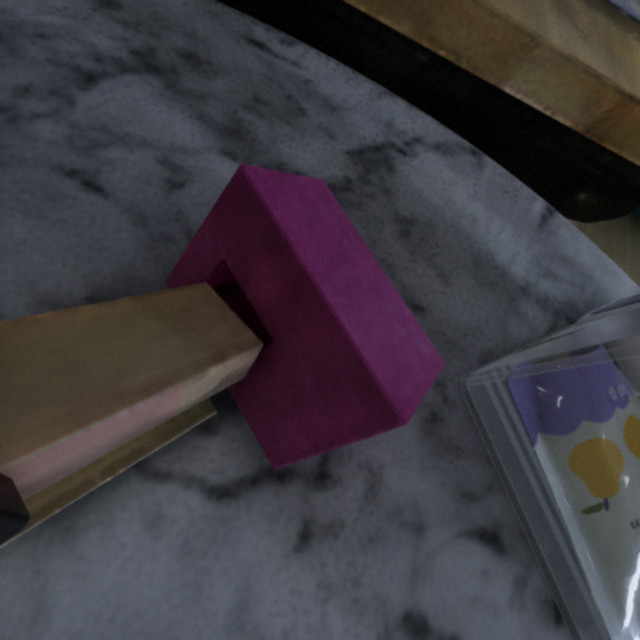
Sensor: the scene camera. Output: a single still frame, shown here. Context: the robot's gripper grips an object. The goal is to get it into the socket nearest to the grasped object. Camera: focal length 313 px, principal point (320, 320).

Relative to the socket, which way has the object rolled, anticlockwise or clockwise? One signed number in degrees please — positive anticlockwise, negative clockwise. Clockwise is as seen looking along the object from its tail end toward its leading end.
15.8

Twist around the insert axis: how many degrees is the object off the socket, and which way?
15.8°, counterclockwise

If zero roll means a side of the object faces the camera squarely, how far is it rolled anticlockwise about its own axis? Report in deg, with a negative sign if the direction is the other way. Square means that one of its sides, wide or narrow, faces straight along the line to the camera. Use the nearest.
31.4

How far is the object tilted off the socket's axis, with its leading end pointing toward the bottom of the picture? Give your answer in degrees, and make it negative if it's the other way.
-0.7

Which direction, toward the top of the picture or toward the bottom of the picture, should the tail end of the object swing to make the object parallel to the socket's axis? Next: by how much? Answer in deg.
up, 0.7°

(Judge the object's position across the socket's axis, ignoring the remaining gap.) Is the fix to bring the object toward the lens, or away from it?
Toward the lens, 1.5 mm.

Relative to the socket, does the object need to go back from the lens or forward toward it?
Forward toward the lens, 1.5 mm.

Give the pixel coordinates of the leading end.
(225, 330)

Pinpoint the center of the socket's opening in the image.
(233, 314)

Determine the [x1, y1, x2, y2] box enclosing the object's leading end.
[192, 280, 265, 378]

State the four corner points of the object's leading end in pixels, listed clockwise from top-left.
(206, 280), (265, 344), (244, 378), (192, 318)

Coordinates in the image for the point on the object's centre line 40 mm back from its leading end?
(42, 396)

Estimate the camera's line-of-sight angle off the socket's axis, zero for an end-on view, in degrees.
51.1°

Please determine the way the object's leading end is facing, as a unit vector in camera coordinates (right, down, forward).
[0.54, -0.26, 0.80]

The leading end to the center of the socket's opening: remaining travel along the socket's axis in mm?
2.8 mm

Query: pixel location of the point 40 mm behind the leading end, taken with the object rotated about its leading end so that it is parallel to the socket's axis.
(41, 393)

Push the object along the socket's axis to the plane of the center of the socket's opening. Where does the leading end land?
(233, 327)

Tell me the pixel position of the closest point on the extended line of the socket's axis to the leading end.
(225, 316)
